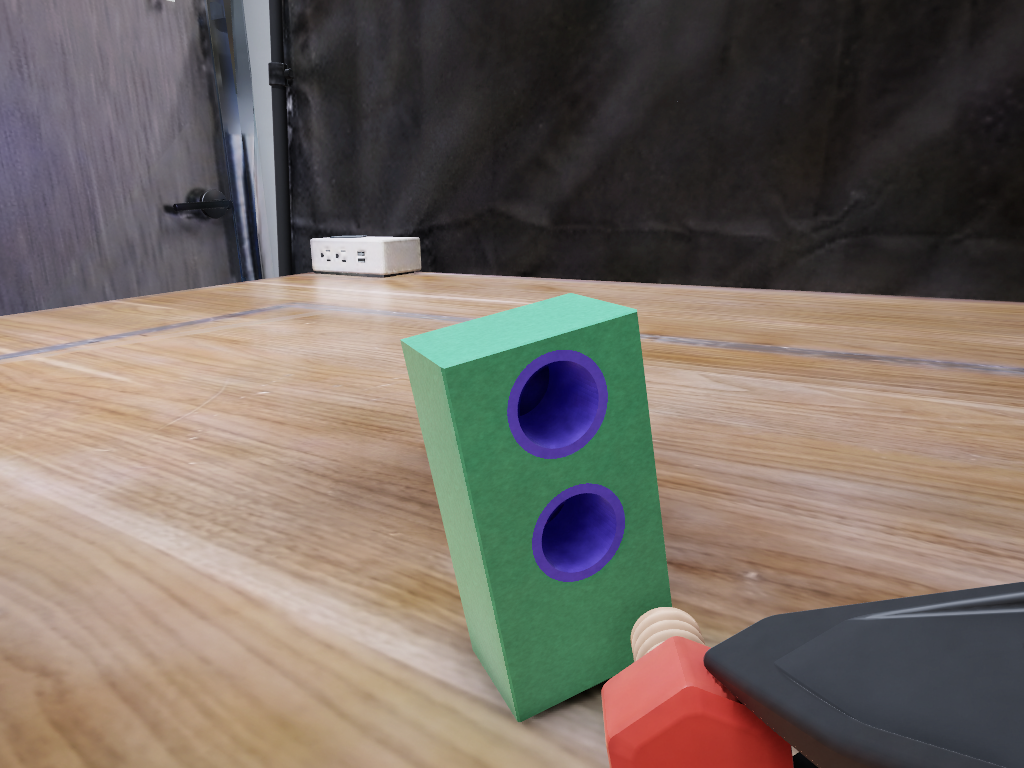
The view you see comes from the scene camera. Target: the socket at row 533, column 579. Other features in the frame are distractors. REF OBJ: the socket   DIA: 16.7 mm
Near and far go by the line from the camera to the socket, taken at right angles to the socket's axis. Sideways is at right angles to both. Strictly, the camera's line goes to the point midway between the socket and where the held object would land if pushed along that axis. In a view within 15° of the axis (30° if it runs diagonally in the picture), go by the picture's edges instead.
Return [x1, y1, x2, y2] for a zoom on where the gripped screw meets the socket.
[400, 298, 870, 768]
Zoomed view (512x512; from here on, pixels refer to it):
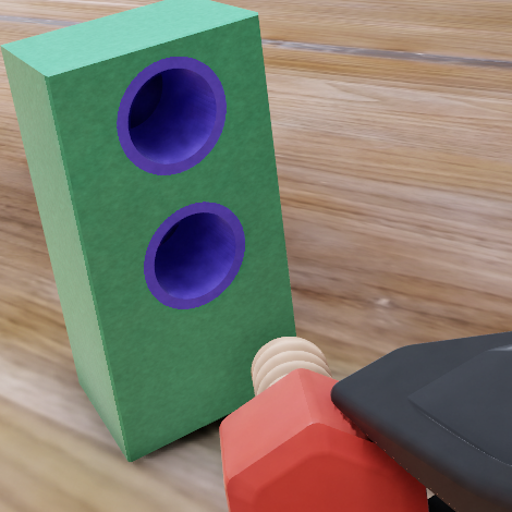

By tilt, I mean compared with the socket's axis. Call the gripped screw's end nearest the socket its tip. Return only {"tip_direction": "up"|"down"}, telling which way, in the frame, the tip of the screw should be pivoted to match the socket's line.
{"tip_direction": "down"}

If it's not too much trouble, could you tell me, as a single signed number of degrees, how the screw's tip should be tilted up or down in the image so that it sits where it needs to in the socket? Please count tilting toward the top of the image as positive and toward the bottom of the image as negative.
-16.6°

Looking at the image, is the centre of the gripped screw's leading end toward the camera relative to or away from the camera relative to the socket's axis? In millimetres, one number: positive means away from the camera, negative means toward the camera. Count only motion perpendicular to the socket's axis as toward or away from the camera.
11.1

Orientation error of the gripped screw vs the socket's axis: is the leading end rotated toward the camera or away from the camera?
Away

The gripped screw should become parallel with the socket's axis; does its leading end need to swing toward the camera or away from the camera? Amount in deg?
Toward, 22.9°
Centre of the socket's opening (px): (196, 256)
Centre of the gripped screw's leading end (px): (288, 368)
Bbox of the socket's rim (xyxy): [154, 212, 235, 299]
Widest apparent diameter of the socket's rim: 93 px
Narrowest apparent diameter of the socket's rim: 73 px
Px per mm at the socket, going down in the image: 5.6
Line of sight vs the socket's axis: 39.1°
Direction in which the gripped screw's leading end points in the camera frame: [0.07, -0.18, 0.98]
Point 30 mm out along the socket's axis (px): (296, 342)
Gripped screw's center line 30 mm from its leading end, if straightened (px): (430, 499)
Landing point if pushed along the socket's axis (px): (218, 303)
